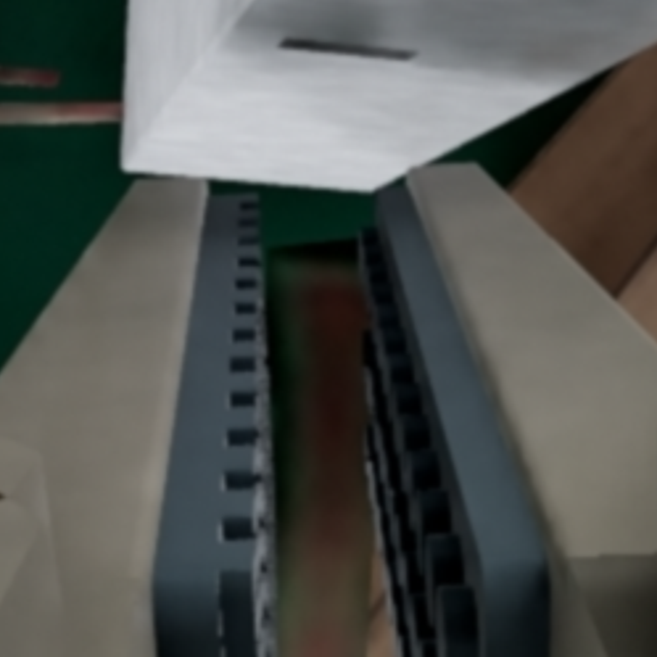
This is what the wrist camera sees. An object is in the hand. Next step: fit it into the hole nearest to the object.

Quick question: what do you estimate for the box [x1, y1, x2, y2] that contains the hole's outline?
[275, 37, 421, 61]

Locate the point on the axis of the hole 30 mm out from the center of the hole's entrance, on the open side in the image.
(322, 529)

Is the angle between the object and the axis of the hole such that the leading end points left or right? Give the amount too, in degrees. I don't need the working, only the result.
0.1° left

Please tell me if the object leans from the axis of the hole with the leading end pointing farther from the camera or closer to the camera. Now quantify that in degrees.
5.8° farther

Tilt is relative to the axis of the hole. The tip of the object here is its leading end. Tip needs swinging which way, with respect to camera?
Toward the camera.

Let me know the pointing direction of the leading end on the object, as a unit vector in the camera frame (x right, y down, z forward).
[0.05, -1.00, 0.03]

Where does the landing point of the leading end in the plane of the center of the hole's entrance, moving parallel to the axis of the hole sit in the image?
(340, 49)

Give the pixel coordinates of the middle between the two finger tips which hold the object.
(314, 354)

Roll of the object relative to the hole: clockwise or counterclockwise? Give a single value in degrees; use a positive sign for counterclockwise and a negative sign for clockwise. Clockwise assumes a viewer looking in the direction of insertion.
12.0

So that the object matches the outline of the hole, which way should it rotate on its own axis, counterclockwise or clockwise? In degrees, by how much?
12.0° clockwise

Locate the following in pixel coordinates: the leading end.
(330, 233)

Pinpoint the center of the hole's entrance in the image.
(348, 49)

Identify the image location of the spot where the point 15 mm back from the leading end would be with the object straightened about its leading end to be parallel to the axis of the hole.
(318, 472)

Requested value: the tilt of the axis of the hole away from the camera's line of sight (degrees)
77.3

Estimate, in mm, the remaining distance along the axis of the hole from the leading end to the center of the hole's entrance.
11.4 mm
